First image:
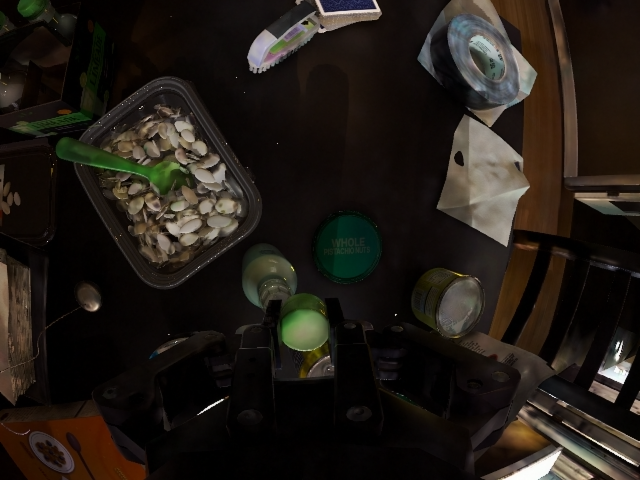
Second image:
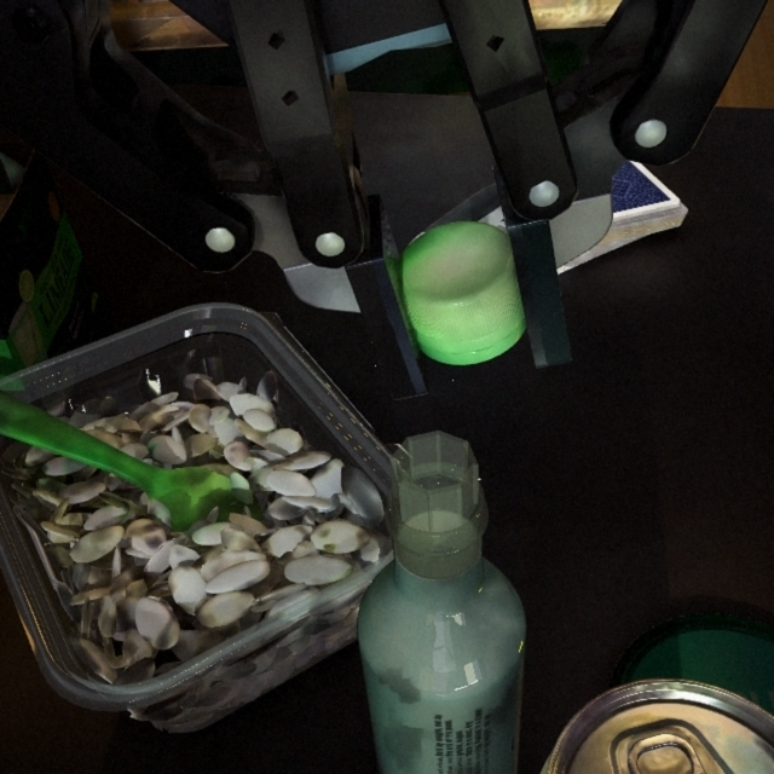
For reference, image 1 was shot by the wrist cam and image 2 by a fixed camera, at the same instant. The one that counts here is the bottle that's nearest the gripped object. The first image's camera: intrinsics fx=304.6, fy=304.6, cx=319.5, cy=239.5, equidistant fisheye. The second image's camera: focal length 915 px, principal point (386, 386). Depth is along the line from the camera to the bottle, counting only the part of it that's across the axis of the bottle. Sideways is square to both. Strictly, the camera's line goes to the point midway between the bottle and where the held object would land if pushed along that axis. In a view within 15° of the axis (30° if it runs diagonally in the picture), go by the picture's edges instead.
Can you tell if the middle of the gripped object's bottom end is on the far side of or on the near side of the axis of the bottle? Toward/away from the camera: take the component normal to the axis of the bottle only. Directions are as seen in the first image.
Near side

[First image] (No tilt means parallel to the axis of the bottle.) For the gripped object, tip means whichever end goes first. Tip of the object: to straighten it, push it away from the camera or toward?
Away

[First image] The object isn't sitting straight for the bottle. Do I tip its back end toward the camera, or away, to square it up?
Toward

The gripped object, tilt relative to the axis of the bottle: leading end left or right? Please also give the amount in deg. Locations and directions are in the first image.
12 degrees right

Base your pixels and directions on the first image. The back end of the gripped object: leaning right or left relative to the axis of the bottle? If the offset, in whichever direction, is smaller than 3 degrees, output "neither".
Left

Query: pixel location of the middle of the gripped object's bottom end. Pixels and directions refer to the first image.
(303, 314)

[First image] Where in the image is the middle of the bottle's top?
(279, 306)

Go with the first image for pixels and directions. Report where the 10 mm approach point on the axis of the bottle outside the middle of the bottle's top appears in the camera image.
(281, 311)

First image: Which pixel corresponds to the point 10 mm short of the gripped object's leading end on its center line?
(304, 323)

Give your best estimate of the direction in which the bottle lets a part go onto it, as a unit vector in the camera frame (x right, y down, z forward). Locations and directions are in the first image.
[-0.25, -0.10, 0.96]

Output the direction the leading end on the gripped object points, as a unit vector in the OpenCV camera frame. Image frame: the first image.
[-0.07, -0.21, 0.97]

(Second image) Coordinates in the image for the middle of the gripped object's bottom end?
(470, 321)

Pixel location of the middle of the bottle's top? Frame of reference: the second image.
(433, 461)

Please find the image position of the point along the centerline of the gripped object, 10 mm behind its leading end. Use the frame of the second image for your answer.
(461, 287)

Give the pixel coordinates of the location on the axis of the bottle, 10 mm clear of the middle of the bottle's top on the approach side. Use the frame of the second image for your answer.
(432, 431)

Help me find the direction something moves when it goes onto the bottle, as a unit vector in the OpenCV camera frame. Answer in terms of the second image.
[0.07, 0.74, 0.67]

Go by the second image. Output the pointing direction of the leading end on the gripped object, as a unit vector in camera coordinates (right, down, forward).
[0.25, 0.64, 0.73]

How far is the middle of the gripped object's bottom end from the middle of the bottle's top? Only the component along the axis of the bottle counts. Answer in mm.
36.3 mm

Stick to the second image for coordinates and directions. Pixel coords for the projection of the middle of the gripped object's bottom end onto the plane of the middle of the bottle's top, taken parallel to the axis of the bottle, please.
(470, 440)

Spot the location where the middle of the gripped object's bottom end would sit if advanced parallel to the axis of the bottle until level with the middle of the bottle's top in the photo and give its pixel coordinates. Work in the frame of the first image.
(292, 295)

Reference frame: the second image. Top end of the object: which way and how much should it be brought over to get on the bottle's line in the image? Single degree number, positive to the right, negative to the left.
10°

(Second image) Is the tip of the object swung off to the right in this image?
Yes.
